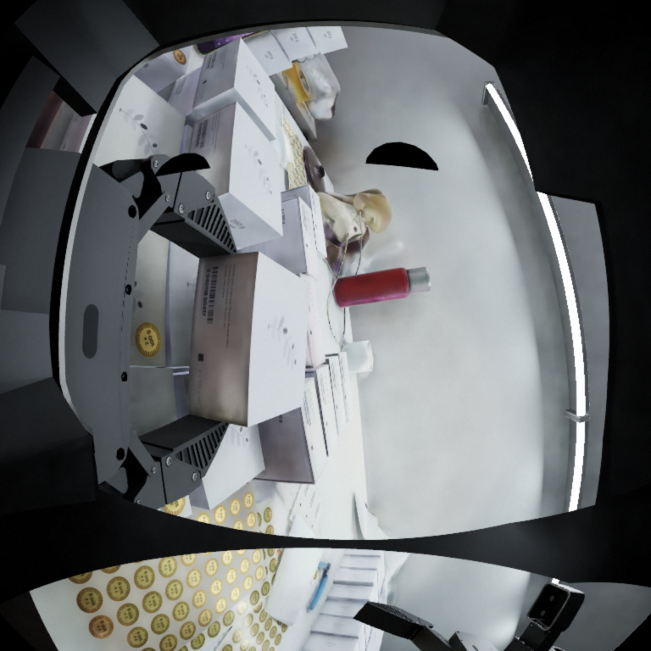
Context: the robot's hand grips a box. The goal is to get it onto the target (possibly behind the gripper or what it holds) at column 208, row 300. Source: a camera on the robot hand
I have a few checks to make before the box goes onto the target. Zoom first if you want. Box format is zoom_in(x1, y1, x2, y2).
zoom_in(40, 140, 440, 540)
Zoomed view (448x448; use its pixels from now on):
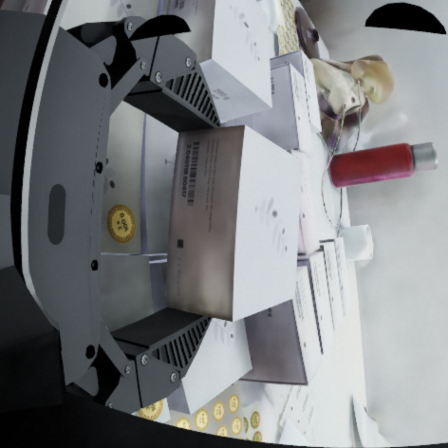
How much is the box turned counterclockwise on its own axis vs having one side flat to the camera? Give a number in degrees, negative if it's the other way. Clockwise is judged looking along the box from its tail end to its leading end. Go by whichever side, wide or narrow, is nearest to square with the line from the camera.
-1
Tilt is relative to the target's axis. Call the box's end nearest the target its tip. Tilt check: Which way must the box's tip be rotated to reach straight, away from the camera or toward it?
The tip must be rotated 2° toward the camera.
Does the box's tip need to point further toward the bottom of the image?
Yes
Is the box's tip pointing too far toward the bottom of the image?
No
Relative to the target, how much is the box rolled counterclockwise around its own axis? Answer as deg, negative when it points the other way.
-1
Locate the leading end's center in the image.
(212, 223)
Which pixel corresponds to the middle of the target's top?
(188, 179)
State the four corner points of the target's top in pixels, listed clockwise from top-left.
(147, 93), (220, 128), (227, 250), (147, 255)
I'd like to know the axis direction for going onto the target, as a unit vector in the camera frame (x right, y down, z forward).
[-0.95, 0.14, 0.29]
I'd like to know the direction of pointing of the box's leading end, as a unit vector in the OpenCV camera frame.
[-0.95, -0.02, 0.30]
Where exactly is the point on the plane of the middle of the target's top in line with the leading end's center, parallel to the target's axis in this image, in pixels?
(194, 225)
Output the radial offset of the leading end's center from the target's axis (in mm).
33
